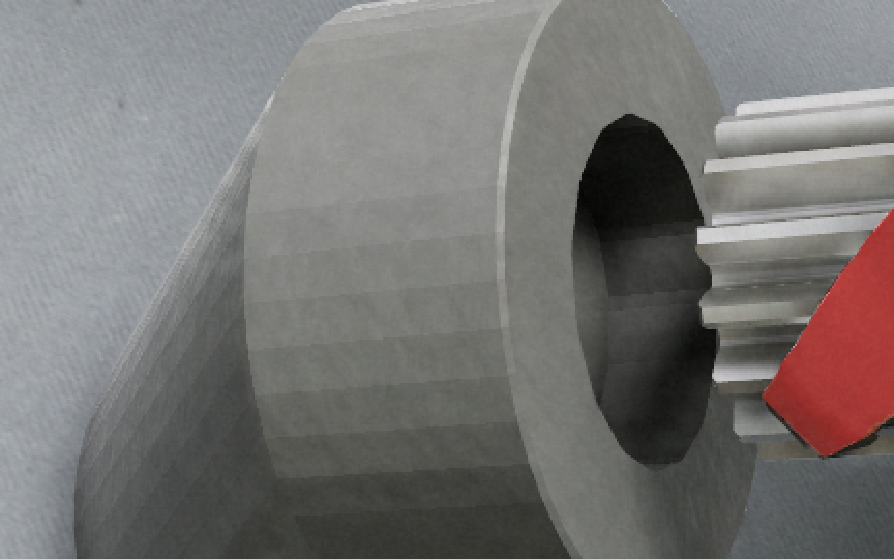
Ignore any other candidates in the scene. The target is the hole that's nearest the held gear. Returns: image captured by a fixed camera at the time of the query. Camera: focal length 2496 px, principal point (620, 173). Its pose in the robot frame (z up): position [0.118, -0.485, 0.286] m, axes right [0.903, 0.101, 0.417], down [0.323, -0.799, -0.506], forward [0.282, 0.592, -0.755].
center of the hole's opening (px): (648, 291)
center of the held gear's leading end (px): (756, 281)
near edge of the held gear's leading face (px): (695, 287)
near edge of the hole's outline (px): (573, 298)
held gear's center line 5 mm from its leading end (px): (796, 278)
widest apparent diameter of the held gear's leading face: 354 px
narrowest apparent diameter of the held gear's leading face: 114 px
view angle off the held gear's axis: 71°
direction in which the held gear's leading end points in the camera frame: [-0.93, 0.09, 0.37]
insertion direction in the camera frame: [-0.91, 0.10, 0.40]
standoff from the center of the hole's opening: 0.0141 m
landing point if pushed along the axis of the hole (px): (647, 291)
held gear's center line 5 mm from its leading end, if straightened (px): (795, 277)

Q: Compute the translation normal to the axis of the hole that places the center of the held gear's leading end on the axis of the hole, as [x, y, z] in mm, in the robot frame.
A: [0.3, 0.2, -0.2]

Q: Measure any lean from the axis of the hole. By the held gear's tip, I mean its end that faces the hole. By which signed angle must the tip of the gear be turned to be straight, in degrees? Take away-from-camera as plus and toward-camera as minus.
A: +2°

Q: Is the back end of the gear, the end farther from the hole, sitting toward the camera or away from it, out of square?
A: Away from it

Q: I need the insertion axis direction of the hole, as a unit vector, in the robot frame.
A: [-0.68, 0.06, -0.73]

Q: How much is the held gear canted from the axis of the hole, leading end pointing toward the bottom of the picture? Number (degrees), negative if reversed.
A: -1

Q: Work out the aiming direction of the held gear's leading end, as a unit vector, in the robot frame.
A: [-0.70, 0.05, -0.71]
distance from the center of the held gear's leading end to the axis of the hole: 0.0004 m
